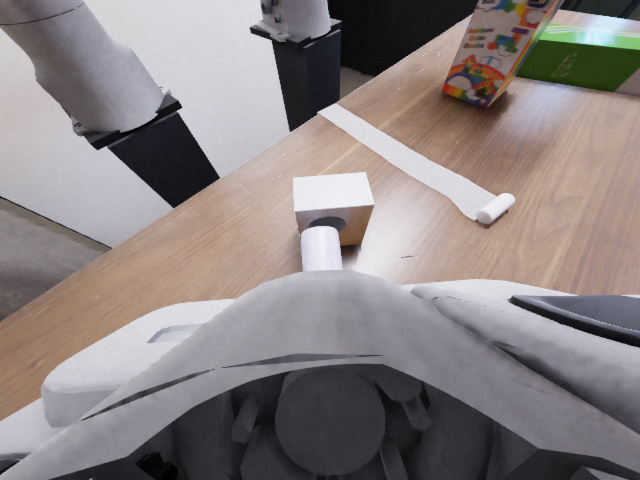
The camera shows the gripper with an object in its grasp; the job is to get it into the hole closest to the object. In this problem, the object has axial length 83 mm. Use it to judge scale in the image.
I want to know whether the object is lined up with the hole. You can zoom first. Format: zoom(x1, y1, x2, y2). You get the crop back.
zoom(260, 190, 370, 300)
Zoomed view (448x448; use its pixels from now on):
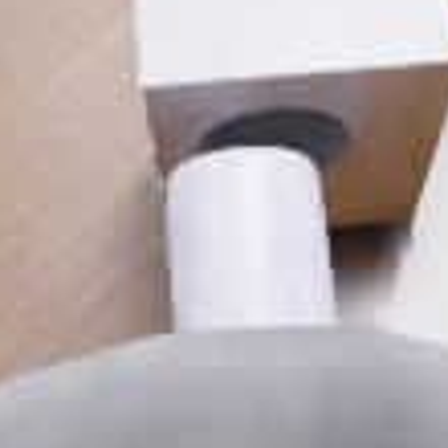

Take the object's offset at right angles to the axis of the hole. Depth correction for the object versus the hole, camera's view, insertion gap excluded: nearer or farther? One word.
farther

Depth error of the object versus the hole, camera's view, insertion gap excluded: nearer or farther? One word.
nearer

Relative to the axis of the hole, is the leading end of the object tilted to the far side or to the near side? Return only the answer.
near side

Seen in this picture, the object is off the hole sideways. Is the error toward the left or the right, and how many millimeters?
Toward the left, 8 mm

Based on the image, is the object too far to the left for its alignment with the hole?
Yes
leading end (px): [241, 175]
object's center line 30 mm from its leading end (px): [253, 298]
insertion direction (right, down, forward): [-0.09, -0.87, 0.49]
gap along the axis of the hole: 10 mm
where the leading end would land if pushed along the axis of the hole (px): [238, 141]
